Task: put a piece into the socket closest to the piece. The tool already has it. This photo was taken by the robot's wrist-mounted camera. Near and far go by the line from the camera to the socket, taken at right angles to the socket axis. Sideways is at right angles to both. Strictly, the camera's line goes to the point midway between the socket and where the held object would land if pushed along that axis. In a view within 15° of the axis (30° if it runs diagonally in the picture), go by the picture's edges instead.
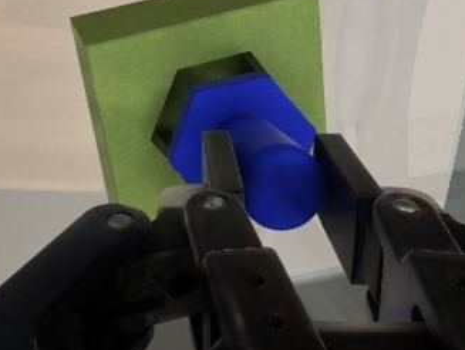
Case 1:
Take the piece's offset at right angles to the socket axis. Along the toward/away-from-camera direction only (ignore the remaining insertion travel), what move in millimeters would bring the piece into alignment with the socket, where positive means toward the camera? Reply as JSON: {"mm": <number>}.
{"mm": 3.5}
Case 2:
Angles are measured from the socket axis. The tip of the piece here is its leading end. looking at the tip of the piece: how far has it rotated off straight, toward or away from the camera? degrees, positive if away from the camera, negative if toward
+19°
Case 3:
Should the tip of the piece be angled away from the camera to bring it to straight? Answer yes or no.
no
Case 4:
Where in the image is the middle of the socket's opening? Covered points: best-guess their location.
[221, 120]
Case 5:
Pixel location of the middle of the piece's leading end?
[235, 138]
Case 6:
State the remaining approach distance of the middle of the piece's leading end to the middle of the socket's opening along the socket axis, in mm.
8.6 mm
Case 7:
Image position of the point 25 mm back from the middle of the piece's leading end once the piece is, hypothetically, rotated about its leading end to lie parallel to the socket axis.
[268, 176]
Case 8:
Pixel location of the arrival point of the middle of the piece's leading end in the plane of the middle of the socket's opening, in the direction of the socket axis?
[226, 127]
